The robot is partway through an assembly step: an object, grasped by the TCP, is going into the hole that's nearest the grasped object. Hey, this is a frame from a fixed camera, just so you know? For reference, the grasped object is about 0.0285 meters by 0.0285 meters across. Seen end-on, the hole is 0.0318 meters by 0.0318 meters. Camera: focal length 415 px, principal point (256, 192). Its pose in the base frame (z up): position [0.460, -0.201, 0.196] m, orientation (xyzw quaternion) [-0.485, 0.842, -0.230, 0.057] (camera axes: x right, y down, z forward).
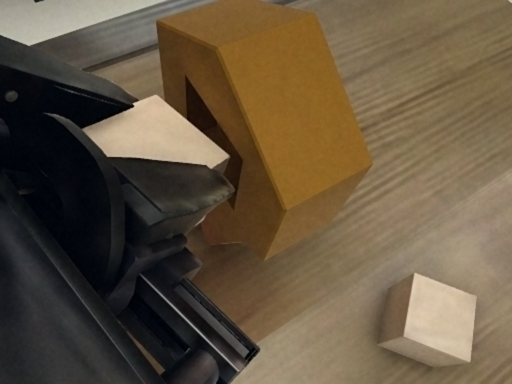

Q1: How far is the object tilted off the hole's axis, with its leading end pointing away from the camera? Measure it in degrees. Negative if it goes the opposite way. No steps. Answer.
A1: 25

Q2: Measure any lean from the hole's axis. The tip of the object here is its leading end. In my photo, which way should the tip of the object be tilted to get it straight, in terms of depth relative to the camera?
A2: Toward the camera

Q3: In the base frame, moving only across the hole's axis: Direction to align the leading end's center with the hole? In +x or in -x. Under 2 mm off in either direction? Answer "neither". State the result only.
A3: neither

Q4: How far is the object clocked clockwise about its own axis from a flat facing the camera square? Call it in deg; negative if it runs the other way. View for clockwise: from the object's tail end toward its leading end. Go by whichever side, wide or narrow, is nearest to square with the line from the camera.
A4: -29

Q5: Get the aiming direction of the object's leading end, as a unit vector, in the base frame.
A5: [0.27, -0.90, -0.34]

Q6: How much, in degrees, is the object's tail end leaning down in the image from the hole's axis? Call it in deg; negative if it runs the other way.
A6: 4

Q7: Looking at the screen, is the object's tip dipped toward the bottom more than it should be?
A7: No

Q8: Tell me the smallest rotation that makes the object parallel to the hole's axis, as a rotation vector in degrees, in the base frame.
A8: [-20, 0, -16]

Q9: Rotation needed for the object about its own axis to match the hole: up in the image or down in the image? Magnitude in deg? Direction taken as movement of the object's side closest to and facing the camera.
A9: down, 3 degrees

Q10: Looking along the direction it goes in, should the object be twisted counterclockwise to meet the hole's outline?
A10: No.

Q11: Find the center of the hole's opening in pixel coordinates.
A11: (211, 147)

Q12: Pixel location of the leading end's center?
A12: (181, 160)

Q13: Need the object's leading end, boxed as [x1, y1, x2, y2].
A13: [141, 93, 231, 219]

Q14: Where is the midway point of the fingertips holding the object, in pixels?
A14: (161, 172)

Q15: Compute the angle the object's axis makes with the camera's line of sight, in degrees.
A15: 53 degrees

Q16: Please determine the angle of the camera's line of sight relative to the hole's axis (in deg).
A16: 74 degrees

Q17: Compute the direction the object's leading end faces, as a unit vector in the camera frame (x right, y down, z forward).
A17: [0.58, -0.45, 0.69]

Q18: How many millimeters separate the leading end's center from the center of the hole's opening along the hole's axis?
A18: 9.8 mm

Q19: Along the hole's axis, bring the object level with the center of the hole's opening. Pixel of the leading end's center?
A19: (211, 147)

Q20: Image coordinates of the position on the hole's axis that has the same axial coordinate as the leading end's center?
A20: (181, 160)

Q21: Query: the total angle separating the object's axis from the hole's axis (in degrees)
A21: 26 degrees
